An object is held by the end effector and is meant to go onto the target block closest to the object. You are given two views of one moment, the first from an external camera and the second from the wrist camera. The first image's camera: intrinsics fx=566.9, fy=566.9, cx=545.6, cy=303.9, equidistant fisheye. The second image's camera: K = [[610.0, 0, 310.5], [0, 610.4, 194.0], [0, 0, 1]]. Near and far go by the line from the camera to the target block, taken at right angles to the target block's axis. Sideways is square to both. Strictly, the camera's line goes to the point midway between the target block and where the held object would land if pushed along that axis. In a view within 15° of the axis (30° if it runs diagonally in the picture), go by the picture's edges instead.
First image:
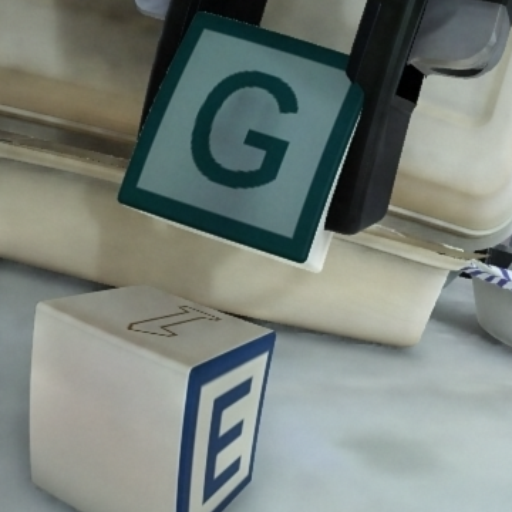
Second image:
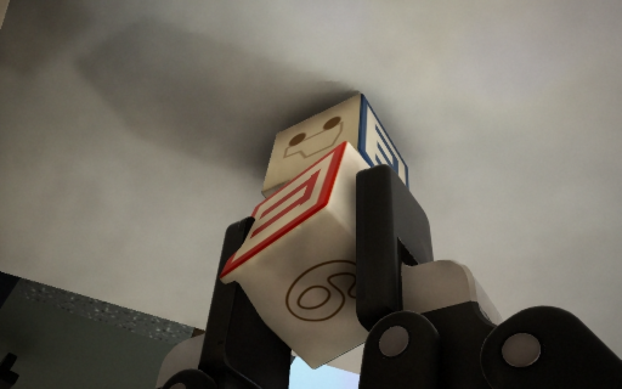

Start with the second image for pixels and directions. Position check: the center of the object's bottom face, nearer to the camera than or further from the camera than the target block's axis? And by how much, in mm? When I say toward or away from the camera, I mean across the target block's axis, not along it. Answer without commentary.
8.8 mm nearer

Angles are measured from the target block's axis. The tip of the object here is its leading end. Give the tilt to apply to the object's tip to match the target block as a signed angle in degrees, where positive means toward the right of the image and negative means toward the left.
-5°

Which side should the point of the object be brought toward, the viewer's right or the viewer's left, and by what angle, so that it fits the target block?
The viewer's left, 5°

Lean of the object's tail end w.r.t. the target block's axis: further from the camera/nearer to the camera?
Nearer

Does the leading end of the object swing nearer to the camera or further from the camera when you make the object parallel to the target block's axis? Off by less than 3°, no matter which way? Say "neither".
Nearer

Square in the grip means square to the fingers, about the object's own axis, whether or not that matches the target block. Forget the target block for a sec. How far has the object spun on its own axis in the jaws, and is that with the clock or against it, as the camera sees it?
13 degrees against the clock

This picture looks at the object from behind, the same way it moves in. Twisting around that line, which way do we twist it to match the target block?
Clockwise.

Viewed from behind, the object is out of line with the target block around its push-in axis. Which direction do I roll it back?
Clockwise

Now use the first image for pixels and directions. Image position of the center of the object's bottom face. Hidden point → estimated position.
(228, 242)

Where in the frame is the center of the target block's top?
(162, 317)

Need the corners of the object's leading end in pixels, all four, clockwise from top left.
(112, 201), (305, 265), (320, 274), (176, 226)

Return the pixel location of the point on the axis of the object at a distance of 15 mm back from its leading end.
(259, 153)

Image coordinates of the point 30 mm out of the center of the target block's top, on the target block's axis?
(208, 123)

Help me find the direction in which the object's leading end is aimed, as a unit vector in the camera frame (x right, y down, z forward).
[-0.28, 0.96, -0.08]

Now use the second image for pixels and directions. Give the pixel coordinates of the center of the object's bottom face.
(339, 218)

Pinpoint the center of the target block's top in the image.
(336, 212)

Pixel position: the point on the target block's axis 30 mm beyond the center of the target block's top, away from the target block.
(328, 295)

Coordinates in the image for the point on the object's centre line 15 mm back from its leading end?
(330, 253)

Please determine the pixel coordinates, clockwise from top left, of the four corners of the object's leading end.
(254, 206), (346, 138), (427, 230), (333, 288)

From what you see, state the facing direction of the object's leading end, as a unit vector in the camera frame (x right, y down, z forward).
[0.18, -0.47, 0.86]

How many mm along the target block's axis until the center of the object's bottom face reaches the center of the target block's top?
13.1 mm

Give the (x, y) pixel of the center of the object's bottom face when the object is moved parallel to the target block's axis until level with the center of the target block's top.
(342, 186)

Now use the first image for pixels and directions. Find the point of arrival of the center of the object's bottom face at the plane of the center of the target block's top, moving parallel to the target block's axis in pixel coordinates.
(211, 321)

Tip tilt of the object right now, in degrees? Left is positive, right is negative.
+5°

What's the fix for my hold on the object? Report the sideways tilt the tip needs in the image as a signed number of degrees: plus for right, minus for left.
5°
